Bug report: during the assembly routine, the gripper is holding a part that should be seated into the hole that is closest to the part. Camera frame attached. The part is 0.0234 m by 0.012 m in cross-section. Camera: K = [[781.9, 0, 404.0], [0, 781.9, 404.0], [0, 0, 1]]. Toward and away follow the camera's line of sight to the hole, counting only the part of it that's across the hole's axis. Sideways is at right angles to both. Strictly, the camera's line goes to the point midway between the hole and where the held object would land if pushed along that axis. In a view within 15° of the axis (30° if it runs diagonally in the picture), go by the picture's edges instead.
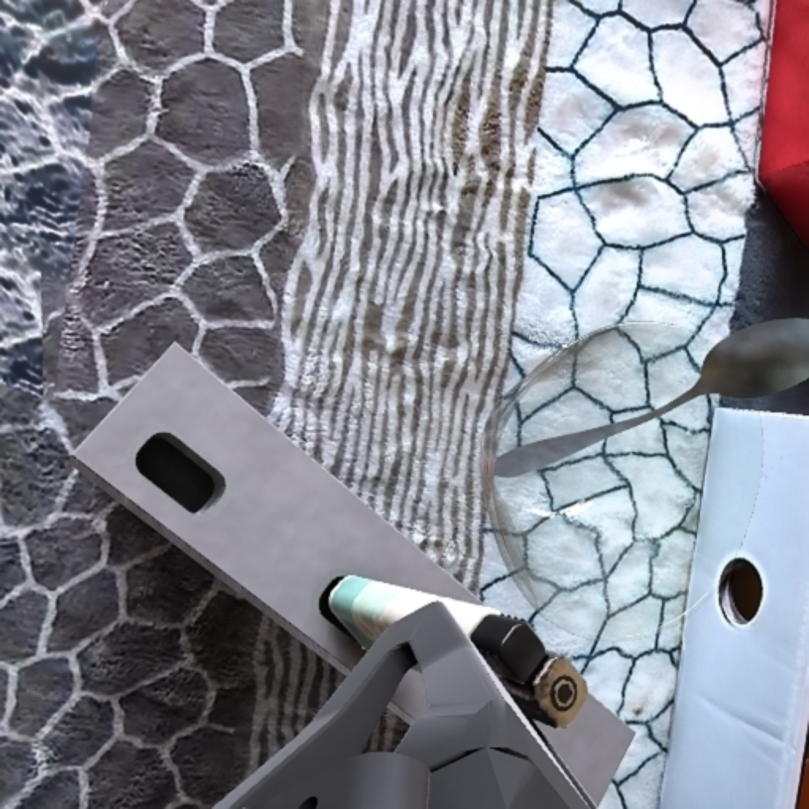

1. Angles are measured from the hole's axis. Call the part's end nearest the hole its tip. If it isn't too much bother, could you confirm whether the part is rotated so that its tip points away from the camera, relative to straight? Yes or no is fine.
No

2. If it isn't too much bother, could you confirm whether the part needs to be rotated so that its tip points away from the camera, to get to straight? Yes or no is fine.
Yes

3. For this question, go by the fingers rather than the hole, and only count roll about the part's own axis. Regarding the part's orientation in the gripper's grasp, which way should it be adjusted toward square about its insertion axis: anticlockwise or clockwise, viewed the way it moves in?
Clockwise

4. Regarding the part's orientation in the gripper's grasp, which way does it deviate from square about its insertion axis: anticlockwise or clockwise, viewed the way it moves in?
Anticlockwise

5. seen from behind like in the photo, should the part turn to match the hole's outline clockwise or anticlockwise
anticlockwise

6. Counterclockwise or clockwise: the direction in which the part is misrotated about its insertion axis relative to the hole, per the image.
clockwise
